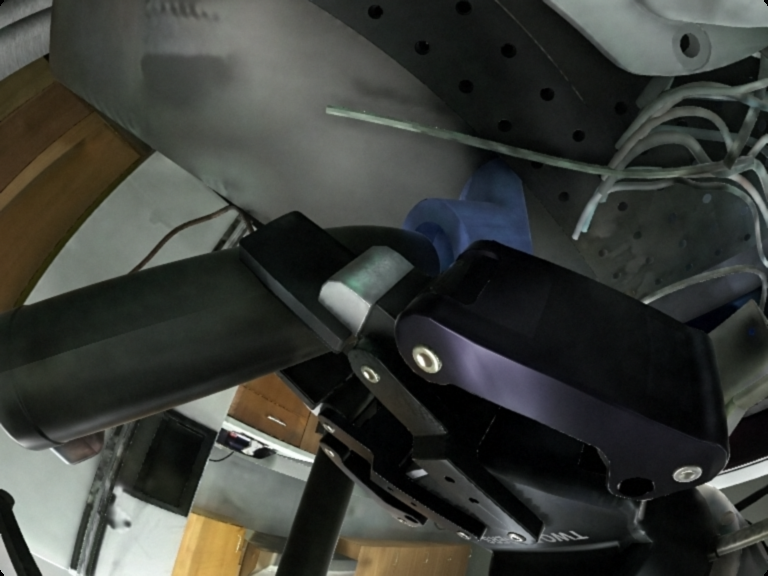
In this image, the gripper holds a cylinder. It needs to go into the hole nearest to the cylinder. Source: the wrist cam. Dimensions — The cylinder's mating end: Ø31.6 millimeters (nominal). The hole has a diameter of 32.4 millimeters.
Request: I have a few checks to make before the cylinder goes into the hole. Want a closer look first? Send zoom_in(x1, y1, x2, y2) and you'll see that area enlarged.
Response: zoom_in(100, 0, 560, 460)
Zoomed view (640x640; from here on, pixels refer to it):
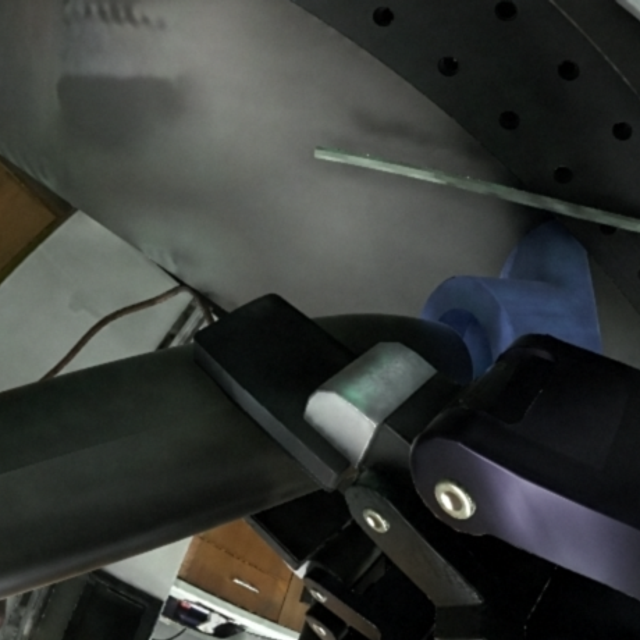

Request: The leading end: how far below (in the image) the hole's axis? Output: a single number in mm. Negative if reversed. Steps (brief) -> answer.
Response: Leading end at (445, 365), hole at (457, 364)
Gap along the axis ≈ 3.8 mm
Pushed straight in, it lands at (456, 364)
Its miss has a component of 0.4 px up in the image
Scale that way ≈ 3.48 px/mm
Offset = 0.4 / 3.48 = 0.1 mm
=> -0.1

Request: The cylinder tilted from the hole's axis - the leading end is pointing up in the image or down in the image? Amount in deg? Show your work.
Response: Leading end at (445, 365)
50 mm back along its center line: (281, 411)
If it were straight, that would be at (268, 378)
The difference has a component of 33.6 px down in the image
At about 4.3 px/mm, that's 33.6 / 4.3 = 7.8 mm
Its back end leans asin(7.8 / 50) = 9° that way, so its leading end points up in the image
=> 9° up

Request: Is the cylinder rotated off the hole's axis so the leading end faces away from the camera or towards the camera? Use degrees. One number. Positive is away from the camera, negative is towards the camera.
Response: +8

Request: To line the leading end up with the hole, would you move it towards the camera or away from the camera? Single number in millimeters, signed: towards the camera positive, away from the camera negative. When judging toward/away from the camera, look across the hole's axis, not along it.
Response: +0.4

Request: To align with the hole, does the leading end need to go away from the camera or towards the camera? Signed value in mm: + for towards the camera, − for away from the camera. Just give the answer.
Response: +0.4

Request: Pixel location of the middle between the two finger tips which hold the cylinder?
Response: (226, 390)

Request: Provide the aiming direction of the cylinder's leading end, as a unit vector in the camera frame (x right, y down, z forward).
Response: [0.80, -0.25, 0.54]
